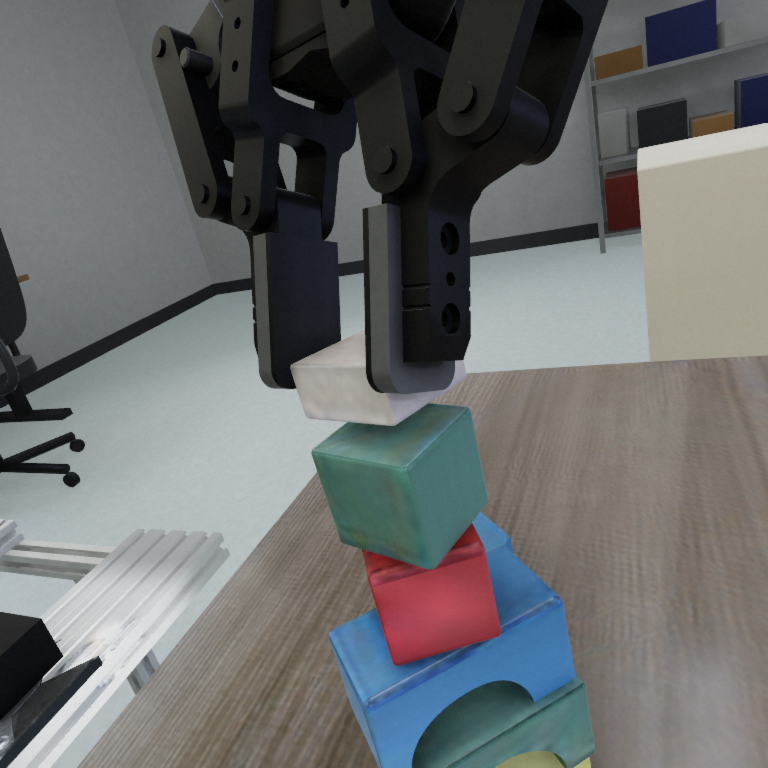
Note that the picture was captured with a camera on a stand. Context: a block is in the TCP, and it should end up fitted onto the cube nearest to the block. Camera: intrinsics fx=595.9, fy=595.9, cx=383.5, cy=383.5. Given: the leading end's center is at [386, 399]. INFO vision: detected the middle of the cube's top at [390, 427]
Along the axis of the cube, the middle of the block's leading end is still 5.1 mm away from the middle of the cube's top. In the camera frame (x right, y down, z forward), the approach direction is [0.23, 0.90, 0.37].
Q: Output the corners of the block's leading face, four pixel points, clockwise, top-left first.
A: [305, 419], [378, 377], [468, 378], [397, 428]
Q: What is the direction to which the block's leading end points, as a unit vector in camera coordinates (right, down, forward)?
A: [0.25, 0.93, 0.29]
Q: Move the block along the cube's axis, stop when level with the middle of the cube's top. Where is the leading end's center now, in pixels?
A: [391, 417]
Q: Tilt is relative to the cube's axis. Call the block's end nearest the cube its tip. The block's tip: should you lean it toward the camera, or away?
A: away
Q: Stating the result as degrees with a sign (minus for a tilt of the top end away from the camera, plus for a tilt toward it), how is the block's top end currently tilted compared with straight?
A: -5°
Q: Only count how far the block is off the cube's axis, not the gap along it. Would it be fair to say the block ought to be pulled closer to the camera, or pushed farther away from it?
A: pulled
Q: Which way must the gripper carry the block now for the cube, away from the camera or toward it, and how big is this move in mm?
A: Toward the camera, 5.6 mm.
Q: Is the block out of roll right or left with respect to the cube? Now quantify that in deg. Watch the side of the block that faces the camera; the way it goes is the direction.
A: Left, 3°
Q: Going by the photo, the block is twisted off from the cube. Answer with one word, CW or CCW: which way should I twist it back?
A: CCW
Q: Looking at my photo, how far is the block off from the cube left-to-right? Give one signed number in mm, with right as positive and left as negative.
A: +0.9 mm
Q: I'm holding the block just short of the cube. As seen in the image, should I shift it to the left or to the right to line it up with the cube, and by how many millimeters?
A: To the left, 0.9 mm
